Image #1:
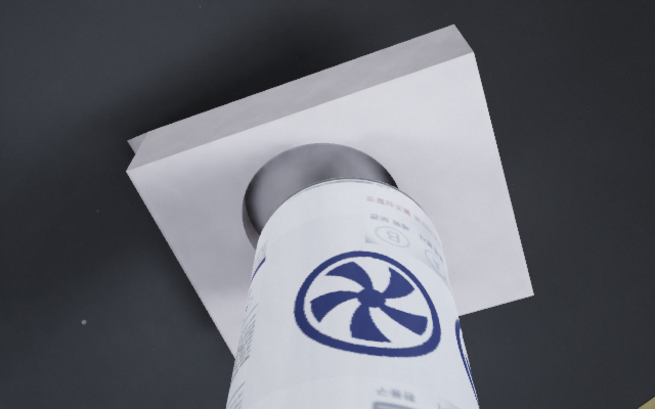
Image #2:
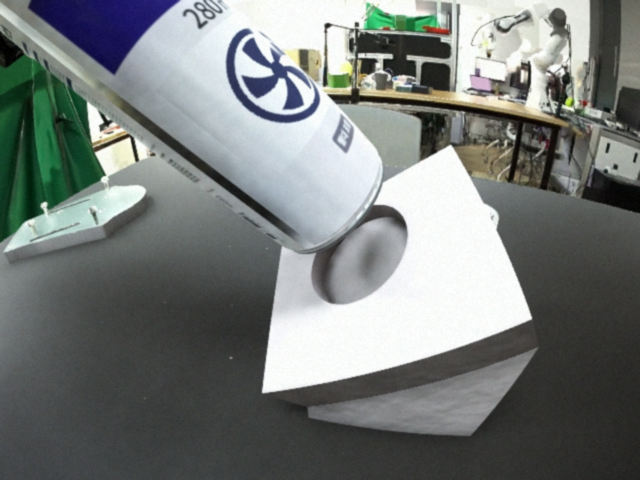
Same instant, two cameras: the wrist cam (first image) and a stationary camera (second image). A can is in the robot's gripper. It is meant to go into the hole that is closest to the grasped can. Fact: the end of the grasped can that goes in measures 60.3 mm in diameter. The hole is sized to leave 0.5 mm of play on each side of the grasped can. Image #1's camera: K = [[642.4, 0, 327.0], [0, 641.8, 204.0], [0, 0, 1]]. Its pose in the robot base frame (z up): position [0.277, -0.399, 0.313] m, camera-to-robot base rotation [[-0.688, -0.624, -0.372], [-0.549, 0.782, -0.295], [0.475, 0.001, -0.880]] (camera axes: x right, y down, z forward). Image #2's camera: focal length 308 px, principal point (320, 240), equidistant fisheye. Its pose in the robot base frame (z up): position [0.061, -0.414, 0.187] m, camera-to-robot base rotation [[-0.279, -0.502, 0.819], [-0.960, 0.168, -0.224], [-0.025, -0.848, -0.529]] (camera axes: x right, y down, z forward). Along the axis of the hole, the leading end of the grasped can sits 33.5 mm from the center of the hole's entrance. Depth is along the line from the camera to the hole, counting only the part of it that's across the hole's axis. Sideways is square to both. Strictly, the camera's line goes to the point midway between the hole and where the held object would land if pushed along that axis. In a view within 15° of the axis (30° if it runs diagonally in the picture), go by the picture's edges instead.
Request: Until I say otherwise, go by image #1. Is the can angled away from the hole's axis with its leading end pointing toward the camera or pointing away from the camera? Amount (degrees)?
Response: Toward, 1 deg
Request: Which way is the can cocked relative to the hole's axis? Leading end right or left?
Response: Right
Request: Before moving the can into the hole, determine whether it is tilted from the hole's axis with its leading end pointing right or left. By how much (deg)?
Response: Right, 2 deg
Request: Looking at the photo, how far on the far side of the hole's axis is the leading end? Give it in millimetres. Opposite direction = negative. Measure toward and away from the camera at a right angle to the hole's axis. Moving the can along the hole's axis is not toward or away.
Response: -5.7
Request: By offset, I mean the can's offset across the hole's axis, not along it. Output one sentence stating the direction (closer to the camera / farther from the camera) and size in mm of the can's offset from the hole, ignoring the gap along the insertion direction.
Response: The can is 5.7 mm closer to the camera.
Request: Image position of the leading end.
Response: (348, 252)
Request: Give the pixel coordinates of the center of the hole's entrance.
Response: (322, 216)
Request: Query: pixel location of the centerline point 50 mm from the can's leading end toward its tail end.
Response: (350, 363)
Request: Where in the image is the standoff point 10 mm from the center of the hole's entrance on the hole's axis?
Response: (322, 230)
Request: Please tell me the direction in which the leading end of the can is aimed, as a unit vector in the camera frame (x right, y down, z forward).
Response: [0.02, -0.52, 0.85]
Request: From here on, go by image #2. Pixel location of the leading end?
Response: (331, 199)
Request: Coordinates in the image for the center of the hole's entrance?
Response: (355, 251)
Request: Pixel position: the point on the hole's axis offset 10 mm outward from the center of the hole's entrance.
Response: (344, 240)
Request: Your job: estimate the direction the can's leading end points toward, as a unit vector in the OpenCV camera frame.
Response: [0.66, 0.52, 0.54]
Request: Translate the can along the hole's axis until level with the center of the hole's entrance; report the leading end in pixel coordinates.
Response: (371, 239)
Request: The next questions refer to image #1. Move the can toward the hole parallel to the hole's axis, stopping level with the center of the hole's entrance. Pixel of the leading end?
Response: (345, 202)
